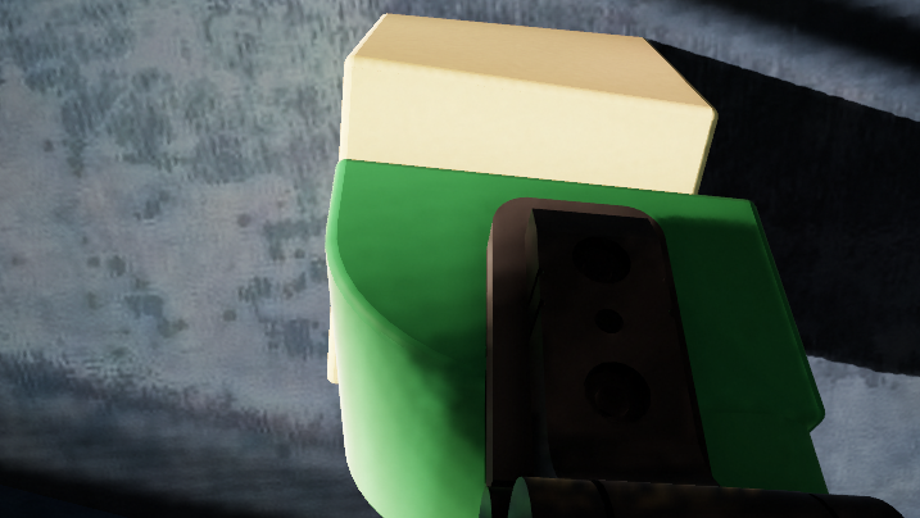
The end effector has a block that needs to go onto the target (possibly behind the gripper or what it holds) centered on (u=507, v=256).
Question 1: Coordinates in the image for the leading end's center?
(520, 302)
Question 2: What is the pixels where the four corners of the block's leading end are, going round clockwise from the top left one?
(336, 153), (765, 181), (637, 397), (352, 386)
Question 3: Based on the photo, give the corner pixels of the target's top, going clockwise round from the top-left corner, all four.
(334, 55), (726, 99), (641, 413), (325, 386)
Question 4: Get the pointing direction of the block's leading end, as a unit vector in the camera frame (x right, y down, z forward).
[-0.01, -0.78, 0.62]
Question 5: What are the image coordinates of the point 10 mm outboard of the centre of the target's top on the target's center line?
(509, 279)
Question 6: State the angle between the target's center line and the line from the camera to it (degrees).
27
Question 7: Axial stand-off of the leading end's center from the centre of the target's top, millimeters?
18.0 mm
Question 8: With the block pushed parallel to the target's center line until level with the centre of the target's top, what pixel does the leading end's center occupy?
(514, 258)
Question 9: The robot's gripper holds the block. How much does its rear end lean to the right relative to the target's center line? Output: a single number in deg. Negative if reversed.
-3
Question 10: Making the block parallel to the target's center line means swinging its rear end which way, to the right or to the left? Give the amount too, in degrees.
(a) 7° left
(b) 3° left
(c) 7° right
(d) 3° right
d
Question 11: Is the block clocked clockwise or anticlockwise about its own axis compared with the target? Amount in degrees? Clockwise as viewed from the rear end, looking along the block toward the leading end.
1° anticlockwise
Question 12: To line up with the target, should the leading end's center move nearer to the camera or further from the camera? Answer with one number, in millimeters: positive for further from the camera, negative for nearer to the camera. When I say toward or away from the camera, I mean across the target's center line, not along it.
-0.7
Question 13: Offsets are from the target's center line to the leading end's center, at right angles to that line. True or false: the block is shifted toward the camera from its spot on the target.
False
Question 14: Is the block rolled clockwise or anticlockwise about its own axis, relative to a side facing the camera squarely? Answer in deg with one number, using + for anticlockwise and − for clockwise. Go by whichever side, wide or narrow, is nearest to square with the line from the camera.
-11
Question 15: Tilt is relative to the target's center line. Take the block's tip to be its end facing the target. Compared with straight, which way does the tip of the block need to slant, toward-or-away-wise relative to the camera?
Away from the camera
